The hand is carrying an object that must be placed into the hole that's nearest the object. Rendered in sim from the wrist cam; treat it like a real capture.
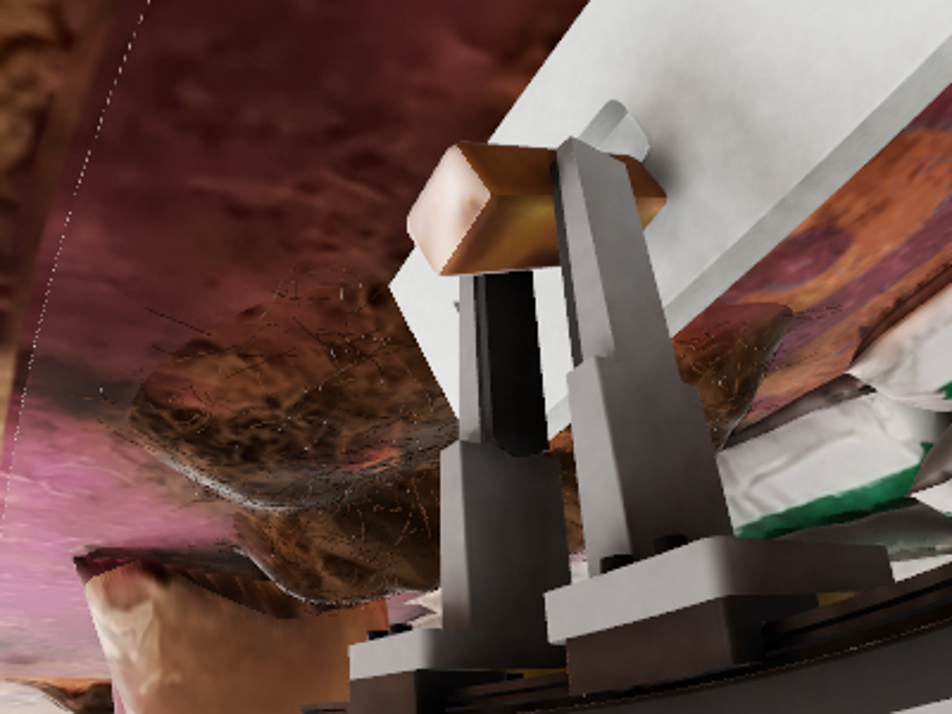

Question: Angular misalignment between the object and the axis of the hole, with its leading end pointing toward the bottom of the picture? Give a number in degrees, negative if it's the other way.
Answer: 4
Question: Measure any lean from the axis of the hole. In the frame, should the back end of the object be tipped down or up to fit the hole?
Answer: down
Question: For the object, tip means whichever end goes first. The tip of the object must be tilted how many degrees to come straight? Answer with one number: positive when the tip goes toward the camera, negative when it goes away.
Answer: +2°
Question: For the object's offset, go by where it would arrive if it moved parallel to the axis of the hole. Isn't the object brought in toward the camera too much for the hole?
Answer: Yes
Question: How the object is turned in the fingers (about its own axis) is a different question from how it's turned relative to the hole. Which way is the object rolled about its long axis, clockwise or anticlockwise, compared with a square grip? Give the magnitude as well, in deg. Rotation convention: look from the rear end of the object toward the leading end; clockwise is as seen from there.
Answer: anticlockwise, 13°
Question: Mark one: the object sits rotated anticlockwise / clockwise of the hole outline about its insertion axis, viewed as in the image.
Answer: anticlockwise
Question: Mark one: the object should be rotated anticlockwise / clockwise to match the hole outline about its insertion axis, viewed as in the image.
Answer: clockwise
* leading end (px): [628, 208]
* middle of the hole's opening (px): [604, 153]
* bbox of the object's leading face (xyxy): [586, 154, 674, 262]
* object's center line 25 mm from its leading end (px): [553, 209]
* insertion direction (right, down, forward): [0.68, -0.11, 0.73]
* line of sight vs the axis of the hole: 40°
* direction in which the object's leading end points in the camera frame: [0.65, -0.05, 0.76]
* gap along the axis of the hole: 2 mm
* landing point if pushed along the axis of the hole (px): [635, 208]
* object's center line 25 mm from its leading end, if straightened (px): [550, 218]
